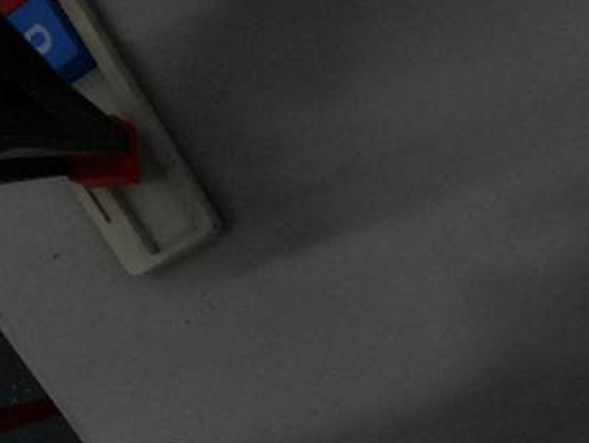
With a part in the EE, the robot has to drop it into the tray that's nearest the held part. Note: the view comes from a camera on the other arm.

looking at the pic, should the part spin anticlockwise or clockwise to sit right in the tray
anticlockwise
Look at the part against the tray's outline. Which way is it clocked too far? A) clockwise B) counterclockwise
A
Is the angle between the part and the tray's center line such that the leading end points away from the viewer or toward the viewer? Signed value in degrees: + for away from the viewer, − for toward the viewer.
-5.3
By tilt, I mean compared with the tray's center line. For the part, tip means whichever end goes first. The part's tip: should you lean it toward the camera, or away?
away
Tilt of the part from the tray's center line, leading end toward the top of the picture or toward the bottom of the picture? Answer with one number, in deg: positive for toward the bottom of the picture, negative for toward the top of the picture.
+5.9
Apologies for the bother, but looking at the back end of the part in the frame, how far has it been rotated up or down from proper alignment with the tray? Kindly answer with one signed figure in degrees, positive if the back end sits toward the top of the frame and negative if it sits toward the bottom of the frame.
+5.9°
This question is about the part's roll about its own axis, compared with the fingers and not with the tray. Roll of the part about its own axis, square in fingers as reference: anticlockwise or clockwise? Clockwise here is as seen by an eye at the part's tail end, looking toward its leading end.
Clockwise
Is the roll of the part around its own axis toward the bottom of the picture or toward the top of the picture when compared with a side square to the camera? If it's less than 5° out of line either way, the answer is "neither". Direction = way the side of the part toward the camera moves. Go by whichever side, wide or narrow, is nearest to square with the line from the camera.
Up
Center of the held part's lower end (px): x=112, y=157
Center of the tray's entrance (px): x=121, y=157
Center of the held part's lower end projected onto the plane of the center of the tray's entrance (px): x=118, y=159
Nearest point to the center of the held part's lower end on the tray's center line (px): x=115, y=155
